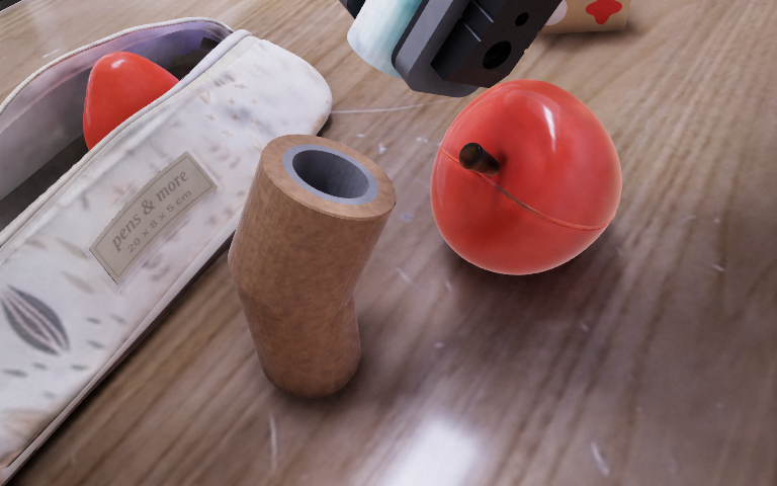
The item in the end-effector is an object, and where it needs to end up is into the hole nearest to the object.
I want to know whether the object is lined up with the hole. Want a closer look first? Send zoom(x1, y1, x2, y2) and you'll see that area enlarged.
zoom(200, 0, 550, 350)
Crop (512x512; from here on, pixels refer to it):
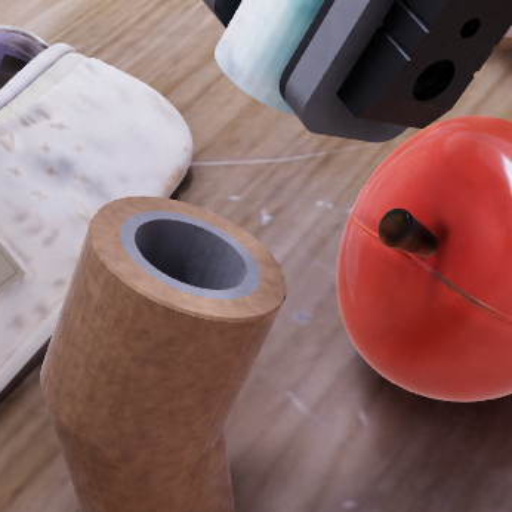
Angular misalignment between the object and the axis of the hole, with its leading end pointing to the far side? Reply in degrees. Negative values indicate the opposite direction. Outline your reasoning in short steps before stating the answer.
If it were straight, the object would be seen about 71° from end-on
It's seen about 68° from end-on
Its back end leans 71 - 68 = 3° to the near side, so its leading end points to the far side
=> 3
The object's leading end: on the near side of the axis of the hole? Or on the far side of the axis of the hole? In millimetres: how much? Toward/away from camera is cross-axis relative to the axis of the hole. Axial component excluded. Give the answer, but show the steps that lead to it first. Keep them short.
Leading end at (271, 78), hole at (191, 253)
Gap along the axis ≈ 32.9 mm
Pushed straight in, it lands at (197, 258)
Its miss has a component of 2.7 px to the near side
Scale that way ≈ 2.96 px/mm
Offset = 2.7 / 2.96 = 0.9 mm
=> near side, 0.9 mm
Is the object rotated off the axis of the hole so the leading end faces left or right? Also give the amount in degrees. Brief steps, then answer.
Leading end at (271, 78)
10 mm back along its center line: (303, 19)
If it were straight, that would be at (297, 15)
The difference has a component of 6.7 px right
At about 7.08 px/mm, that's 6.7 / 7.08 = 0.9 mm
Its back end leans asin(0.9 / 10) = 5° that way, so its leading end points left
=> left, 5 degrees
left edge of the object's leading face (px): (215, 47)
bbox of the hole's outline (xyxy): [134, 219, 247, 289]
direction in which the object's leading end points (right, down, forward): [-0.45, 0.68, 0.58]
